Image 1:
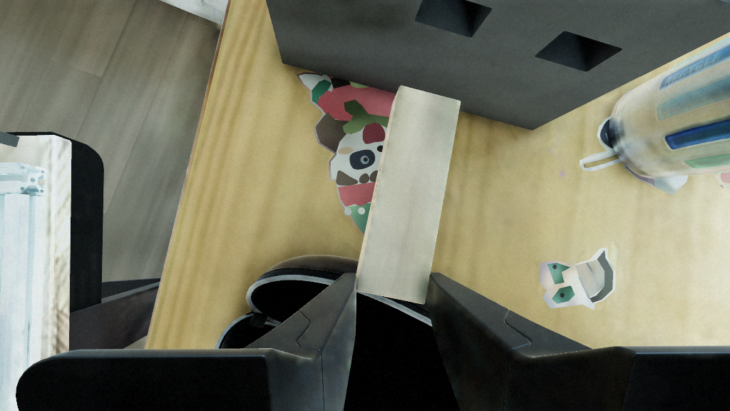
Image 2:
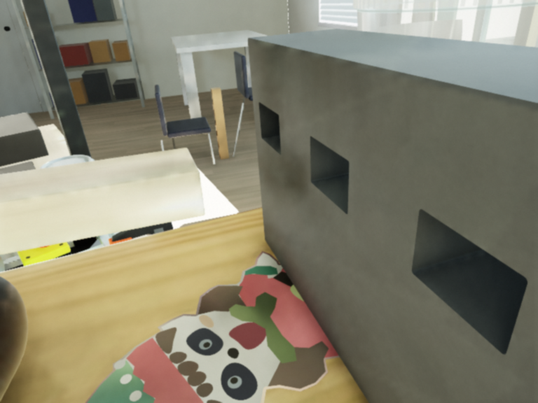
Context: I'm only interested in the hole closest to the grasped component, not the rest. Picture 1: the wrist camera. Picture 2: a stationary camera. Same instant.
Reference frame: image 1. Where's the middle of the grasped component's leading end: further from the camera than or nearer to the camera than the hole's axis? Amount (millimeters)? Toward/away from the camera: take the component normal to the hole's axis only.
5.9 mm nearer

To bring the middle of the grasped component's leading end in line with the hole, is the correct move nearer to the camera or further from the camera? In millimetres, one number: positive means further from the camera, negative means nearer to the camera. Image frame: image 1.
5.9

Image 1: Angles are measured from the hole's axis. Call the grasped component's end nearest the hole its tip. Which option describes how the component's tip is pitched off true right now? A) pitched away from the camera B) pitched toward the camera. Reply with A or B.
A

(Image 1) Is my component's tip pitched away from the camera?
Yes.

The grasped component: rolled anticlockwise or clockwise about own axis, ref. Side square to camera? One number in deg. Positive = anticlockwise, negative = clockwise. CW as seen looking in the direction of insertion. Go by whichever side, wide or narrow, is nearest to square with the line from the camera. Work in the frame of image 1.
-12

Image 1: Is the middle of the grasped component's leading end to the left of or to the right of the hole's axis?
Left

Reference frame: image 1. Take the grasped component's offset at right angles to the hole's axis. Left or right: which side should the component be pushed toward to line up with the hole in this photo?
right
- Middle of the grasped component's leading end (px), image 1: (425, 101)
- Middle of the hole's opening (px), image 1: (451, 15)
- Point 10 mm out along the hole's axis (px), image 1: (446, 36)
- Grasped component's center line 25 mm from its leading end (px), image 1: (413, 161)
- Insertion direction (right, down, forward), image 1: [0.21, -0.97, 0.11]
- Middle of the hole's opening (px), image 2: (327, 173)
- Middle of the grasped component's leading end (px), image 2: (196, 179)
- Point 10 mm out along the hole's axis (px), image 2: (300, 178)
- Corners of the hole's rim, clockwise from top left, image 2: (310, 135), (349, 161), (347, 215), (310, 182)
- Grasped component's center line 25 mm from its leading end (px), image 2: (111, 193)
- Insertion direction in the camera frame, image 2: [0.94, -0.21, 0.26]
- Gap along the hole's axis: 43.0 mm
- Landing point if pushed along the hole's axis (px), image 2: (321, 154)
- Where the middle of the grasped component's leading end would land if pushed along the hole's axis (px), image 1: (444, 3)

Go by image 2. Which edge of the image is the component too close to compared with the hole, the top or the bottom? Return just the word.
top

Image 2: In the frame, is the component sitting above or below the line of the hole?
Above
